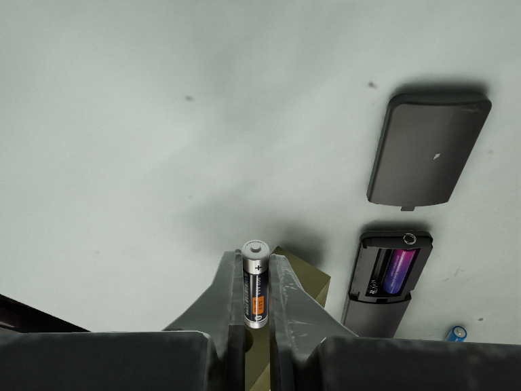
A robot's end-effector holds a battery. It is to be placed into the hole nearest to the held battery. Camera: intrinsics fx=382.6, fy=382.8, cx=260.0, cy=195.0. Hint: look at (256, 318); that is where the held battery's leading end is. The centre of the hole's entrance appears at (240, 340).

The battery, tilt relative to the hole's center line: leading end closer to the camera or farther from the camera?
closer

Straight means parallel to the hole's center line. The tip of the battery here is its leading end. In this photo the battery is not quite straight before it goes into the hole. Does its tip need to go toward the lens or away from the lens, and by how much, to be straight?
Away from the lens, 8°

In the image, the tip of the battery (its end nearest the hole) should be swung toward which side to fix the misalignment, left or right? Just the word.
right

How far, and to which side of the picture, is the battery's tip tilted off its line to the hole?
2° to the left

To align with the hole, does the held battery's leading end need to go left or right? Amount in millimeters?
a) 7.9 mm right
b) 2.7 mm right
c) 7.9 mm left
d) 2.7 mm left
c

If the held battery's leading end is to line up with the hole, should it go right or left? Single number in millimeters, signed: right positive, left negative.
-7.9
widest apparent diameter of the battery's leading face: 23 px
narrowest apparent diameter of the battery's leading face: 20 px
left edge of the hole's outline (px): (226, 341)
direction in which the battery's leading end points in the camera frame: [0.00, 0.79, 0.61]
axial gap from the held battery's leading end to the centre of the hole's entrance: 20.9 mm
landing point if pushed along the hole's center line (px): (256, 339)
